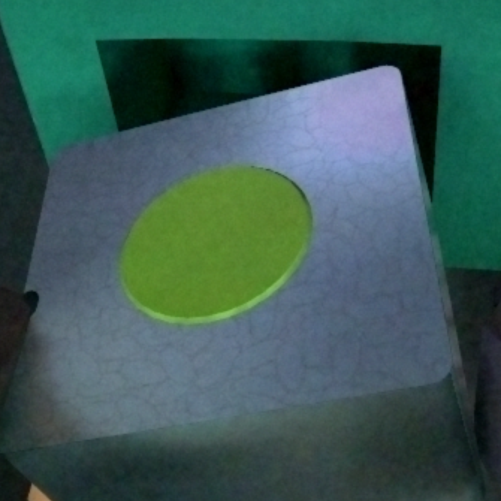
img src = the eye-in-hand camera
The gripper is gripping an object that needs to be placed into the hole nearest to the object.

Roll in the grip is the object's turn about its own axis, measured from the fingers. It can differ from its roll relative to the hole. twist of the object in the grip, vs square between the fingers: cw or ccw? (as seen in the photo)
ccw

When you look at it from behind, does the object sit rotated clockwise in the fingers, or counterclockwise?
counterclockwise

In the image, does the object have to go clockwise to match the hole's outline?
Yes.

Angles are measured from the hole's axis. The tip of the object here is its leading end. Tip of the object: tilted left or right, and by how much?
Left by 11.4°

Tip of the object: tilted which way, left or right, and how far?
11.4° to the left

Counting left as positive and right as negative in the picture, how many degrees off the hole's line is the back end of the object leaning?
-11.4°
